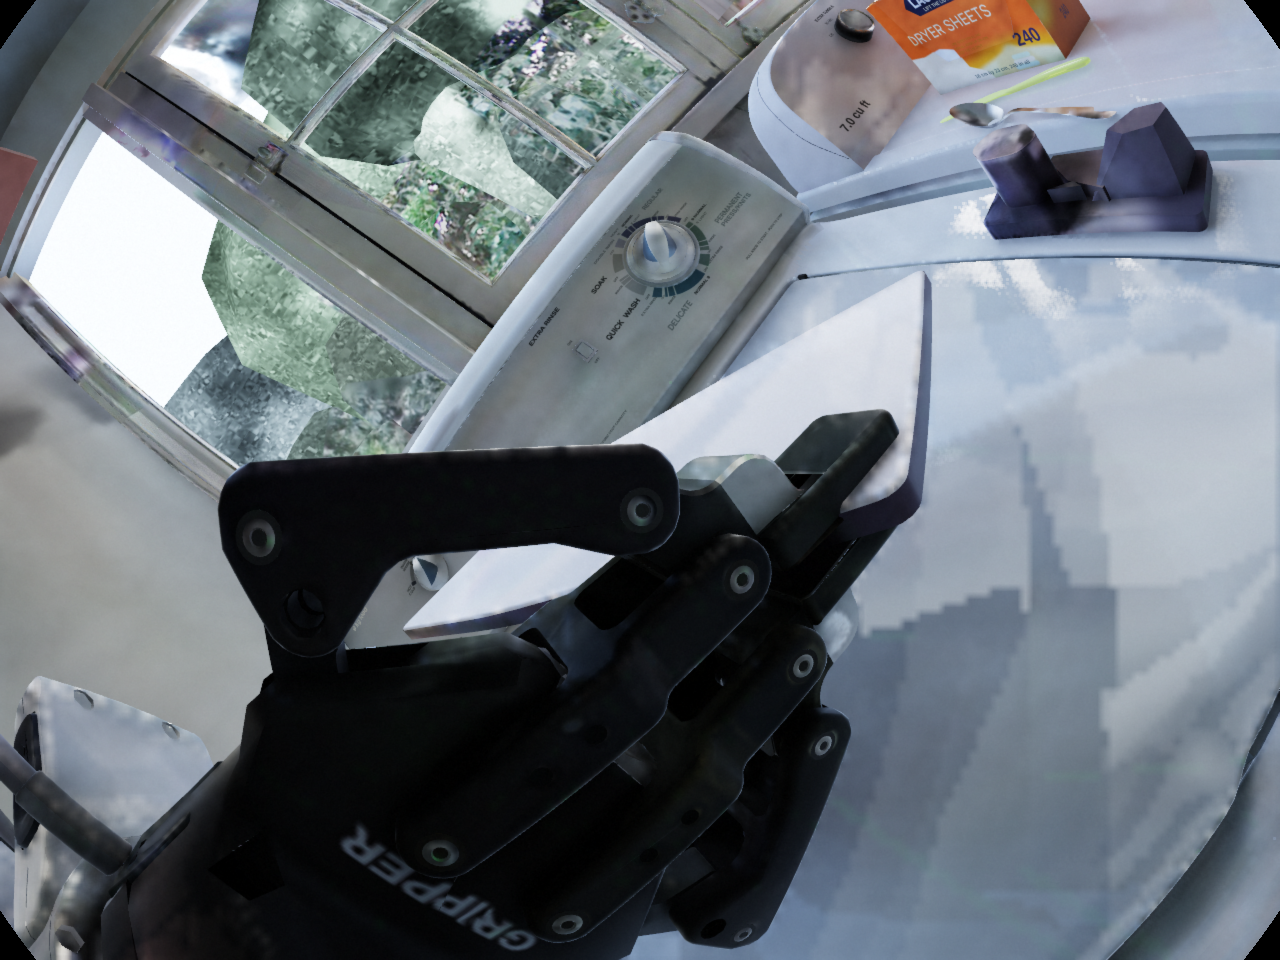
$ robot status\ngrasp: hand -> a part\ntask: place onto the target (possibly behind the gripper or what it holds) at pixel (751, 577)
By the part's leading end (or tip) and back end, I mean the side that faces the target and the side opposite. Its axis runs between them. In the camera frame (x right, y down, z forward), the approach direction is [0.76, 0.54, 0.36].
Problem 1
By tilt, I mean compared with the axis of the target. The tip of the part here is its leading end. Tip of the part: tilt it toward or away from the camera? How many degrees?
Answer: Away, 7.8°
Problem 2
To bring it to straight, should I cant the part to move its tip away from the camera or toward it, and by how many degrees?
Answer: Tip away from the camera, 7.8°
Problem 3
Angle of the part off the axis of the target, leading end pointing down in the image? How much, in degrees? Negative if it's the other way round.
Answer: 16.0
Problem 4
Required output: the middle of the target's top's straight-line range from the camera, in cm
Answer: 26.5 cm
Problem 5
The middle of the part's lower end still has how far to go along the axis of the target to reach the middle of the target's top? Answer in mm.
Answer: 80 mm
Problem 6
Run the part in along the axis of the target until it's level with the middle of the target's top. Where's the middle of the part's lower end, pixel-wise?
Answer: (750, 579)
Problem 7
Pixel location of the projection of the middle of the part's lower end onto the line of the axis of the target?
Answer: (626, 490)
